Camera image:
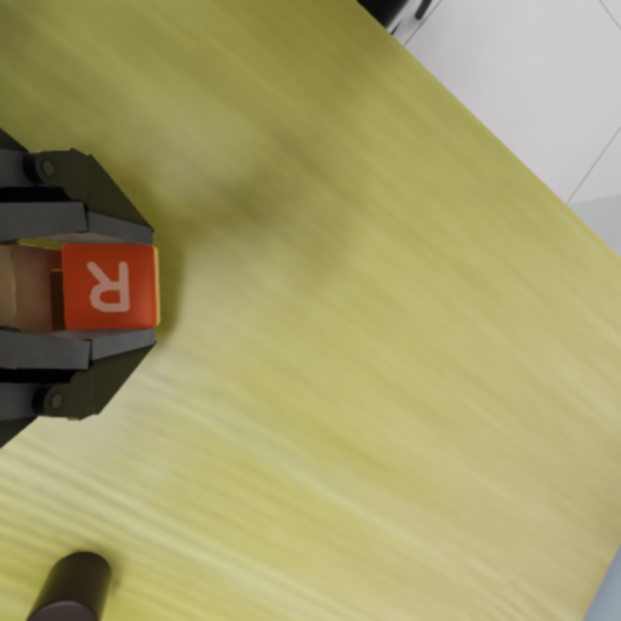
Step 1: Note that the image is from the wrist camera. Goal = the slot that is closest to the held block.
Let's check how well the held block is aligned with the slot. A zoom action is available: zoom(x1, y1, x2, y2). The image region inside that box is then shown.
zoom(0, 140, 270, 410)
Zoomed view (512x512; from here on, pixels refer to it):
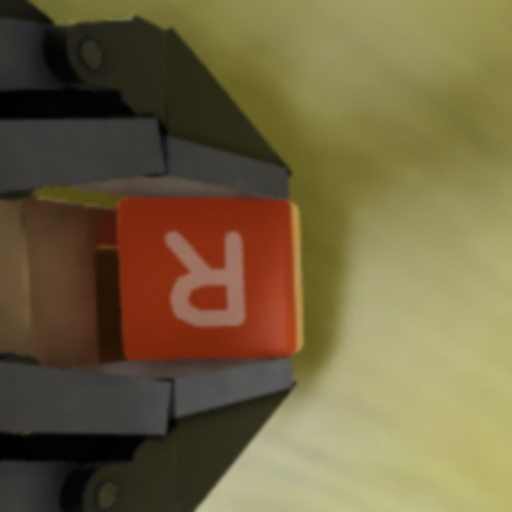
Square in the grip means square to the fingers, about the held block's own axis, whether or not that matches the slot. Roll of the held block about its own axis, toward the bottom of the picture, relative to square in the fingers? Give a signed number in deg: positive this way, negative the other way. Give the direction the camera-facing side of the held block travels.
0.4
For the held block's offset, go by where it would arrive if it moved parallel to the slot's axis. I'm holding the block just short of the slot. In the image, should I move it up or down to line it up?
down
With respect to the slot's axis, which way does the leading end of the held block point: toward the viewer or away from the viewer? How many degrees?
11.9° toward
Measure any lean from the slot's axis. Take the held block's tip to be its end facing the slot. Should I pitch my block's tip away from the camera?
Yes.
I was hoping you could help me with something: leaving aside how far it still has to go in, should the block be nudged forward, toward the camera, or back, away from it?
back
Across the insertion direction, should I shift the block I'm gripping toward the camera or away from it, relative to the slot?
I should shift it away from the camera.
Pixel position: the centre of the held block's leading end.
(129,279)
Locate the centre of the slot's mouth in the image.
(121,328)
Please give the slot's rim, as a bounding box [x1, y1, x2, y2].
[93, 244, 145, 416]
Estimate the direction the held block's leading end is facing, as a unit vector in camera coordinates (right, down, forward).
[-0.98, 0.03, -0.22]
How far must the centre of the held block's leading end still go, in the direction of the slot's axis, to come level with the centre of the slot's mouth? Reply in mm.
2.9 mm
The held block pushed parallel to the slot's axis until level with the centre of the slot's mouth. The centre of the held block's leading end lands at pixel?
(114,279)
